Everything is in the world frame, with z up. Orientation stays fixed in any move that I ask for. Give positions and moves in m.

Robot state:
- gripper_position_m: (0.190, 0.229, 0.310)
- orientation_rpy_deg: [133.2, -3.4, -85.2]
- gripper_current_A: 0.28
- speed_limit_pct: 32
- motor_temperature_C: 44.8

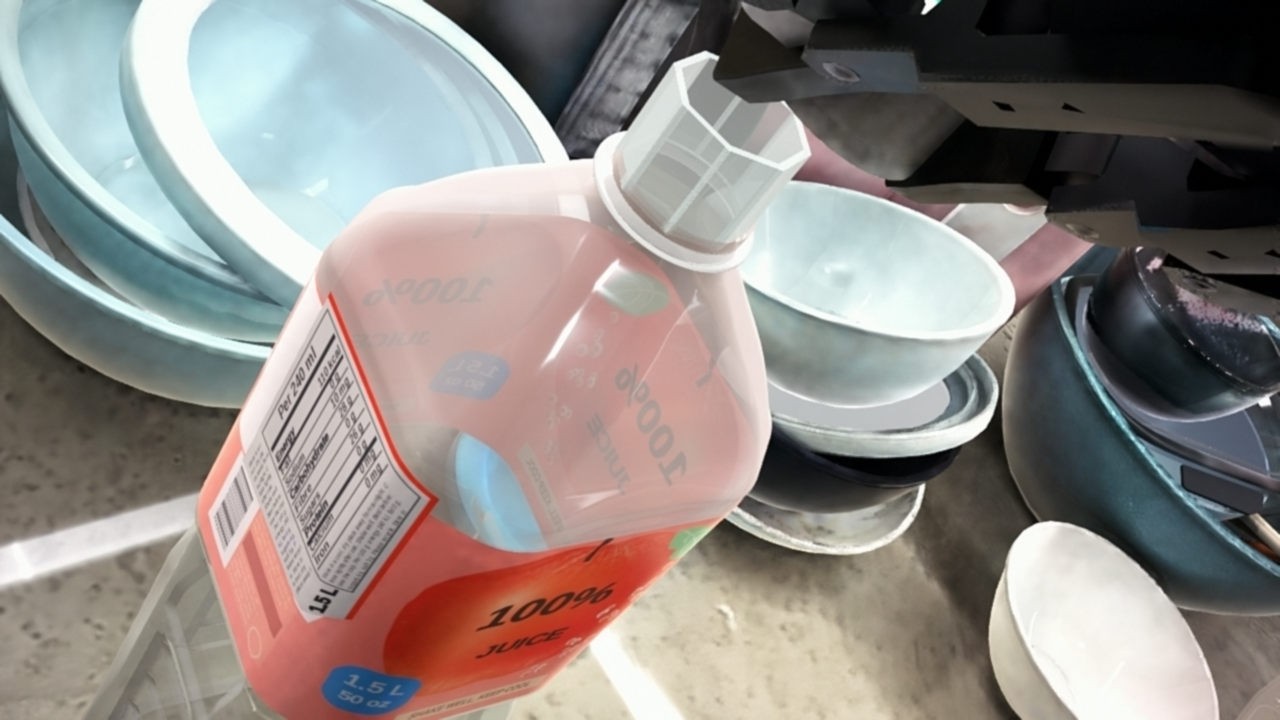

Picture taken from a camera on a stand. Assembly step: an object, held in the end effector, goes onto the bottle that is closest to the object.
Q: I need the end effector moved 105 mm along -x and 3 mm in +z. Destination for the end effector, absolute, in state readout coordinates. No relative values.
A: (0.085, 0.229, 0.313)
